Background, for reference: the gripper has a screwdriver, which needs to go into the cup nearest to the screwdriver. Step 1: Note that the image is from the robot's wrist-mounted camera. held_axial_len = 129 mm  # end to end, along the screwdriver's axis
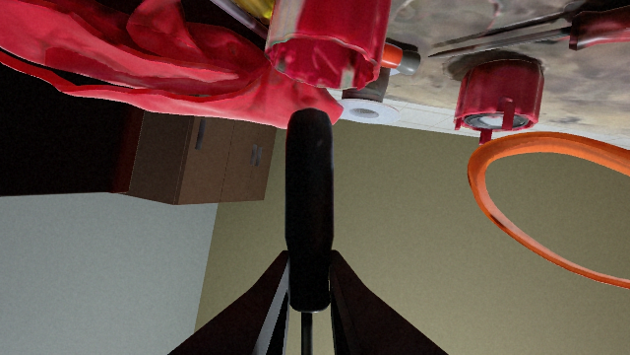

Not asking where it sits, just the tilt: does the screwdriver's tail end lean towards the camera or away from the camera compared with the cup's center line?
towards
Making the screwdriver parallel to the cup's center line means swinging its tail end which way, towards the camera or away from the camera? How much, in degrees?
5.8° away
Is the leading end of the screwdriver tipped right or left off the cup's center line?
left
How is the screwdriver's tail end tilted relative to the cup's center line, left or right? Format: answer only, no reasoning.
right
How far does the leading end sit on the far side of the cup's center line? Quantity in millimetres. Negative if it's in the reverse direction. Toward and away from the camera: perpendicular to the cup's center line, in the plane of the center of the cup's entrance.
-0.2
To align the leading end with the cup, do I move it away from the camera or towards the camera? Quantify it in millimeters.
0.2 mm away
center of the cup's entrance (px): [321, 67]
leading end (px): [309, 110]
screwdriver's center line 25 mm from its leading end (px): [309, 167]
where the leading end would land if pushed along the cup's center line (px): [317, 66]
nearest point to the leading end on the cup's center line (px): [313, 111]
